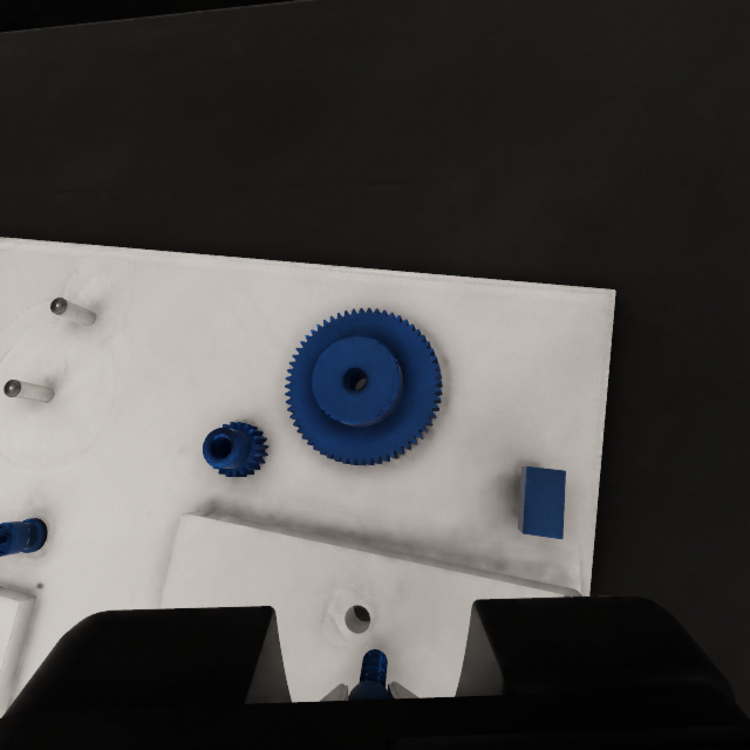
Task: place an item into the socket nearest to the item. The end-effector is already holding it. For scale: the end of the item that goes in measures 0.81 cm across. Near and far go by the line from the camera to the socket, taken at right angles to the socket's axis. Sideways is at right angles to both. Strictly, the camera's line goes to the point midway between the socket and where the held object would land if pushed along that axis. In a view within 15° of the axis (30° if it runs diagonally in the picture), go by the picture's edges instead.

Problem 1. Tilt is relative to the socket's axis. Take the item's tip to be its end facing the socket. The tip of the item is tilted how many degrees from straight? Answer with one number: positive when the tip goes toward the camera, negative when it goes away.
+7°

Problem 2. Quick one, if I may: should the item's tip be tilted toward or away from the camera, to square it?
Away

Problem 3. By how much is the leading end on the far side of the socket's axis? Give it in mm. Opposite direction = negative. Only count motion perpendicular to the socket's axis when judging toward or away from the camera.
+5.3

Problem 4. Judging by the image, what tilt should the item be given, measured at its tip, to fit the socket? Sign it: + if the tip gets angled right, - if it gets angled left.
11°

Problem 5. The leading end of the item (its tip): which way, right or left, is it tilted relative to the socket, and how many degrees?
Left, 11°

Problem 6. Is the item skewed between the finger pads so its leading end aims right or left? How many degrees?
6 degrees right
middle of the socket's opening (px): (357, 619)
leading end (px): (375, 660)
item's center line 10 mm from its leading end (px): (372, 679)
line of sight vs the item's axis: 31 degrees
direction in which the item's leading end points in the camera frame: [0.07, 0.00, 1.00]
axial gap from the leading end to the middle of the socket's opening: 4.6 mm
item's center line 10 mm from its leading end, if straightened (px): (369, 672)
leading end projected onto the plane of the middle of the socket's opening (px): (377, 655)
